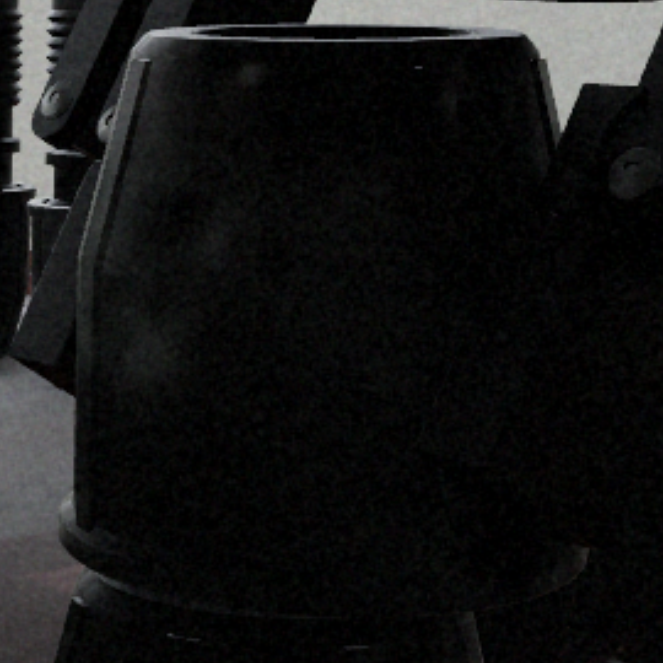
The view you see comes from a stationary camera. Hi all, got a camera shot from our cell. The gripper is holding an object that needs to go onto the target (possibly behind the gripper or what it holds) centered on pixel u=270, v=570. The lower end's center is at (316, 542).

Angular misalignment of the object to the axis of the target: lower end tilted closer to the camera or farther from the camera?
farther

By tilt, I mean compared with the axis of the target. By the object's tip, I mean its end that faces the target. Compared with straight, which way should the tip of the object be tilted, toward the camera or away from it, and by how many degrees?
Toward the camera, 2°

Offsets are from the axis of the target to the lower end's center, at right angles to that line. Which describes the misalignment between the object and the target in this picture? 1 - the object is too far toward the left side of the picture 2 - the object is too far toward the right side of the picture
2

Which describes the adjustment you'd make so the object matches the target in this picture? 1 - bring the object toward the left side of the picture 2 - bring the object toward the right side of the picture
1

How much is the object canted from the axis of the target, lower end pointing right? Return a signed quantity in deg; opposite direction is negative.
0

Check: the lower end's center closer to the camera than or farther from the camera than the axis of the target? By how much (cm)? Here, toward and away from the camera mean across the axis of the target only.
0.41 cm farther

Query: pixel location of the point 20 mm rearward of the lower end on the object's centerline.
(322, 325)

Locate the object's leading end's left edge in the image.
(58, 530)

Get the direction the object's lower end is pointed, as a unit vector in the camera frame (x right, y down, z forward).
[0.01, 0.98, 0.18]

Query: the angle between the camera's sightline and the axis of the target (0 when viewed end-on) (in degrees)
76

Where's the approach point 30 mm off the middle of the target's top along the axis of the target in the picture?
(281, 237)

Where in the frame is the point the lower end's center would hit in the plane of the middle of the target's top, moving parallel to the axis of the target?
(315, 562)

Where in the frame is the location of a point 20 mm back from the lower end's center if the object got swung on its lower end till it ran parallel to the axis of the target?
(323, 324)

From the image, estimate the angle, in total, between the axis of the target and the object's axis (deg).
2
